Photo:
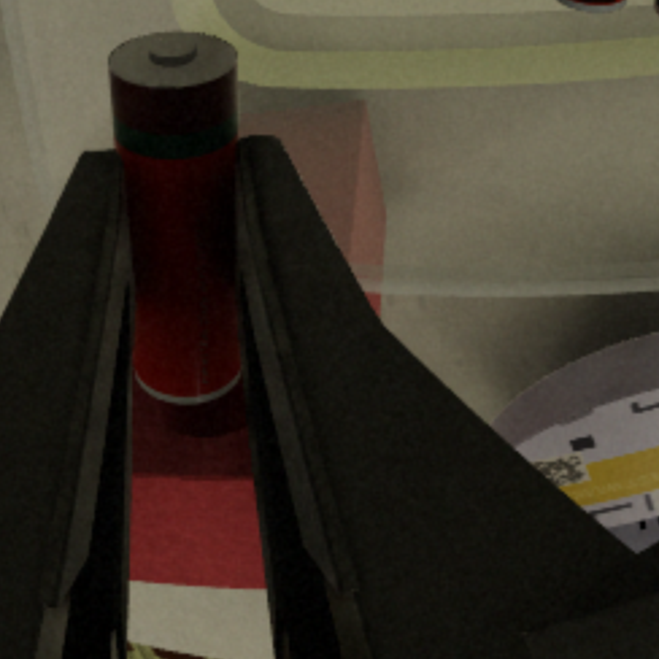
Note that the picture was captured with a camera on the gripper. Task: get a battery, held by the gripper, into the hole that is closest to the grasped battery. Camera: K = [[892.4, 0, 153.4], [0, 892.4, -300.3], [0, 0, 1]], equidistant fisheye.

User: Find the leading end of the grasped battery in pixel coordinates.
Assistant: x=188, y=368

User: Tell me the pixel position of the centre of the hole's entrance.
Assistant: x=214, y=394

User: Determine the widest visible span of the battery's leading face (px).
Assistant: 107 px

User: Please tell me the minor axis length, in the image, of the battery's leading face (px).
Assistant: 70 px

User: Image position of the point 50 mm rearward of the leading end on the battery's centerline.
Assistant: x=172, y=48

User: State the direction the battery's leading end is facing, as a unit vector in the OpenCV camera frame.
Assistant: [0.05, 1.00, 0.06]

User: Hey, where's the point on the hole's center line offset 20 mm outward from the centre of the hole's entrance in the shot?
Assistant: x=182, y=298

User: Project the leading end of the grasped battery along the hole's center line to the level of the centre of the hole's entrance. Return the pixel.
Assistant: x=203, y=410

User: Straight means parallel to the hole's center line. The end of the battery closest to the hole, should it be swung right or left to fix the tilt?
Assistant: It should be swung right.

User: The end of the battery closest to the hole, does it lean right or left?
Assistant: It leans left.

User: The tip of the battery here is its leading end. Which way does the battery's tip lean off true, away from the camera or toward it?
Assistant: Away

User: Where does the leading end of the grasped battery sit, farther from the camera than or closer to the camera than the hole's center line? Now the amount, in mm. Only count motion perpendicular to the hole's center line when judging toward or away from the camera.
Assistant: closer, 2.4 mm

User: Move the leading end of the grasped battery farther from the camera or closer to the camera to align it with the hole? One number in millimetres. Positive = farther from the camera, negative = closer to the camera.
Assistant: 2.4
